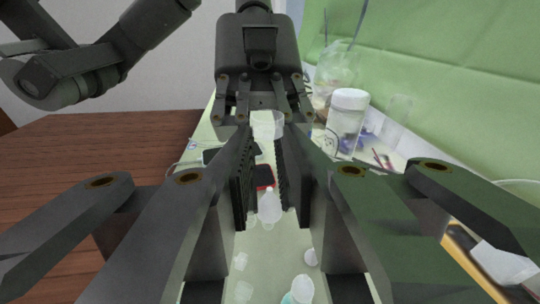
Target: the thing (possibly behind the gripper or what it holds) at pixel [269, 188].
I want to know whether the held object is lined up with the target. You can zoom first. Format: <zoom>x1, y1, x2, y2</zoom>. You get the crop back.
<zoom>220, 90, 340, 210</zoom>
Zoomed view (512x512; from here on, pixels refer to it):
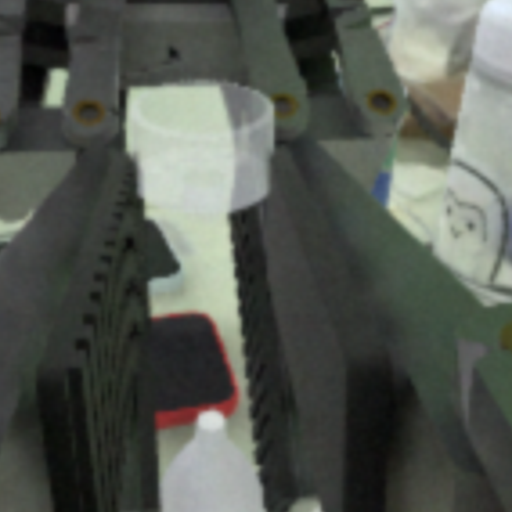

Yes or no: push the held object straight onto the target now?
No. Move the held object 1.4 mm right and 7.0 mm towards the camera. Then push it straight on.

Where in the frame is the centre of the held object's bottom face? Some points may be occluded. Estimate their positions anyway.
[202, 214]

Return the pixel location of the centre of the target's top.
[211, 420]

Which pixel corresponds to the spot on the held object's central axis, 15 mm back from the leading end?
[202, 119]

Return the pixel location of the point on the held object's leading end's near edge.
[202, 224]

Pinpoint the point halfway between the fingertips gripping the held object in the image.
[204, 220]

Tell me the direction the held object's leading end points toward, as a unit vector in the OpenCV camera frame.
[0.00, 0.82, 0.57]

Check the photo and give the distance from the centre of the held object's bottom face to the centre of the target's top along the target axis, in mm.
34.8 mm

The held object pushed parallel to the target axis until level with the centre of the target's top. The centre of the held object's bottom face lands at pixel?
[202, 390]

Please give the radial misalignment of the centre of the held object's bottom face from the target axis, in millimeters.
7.2 mm
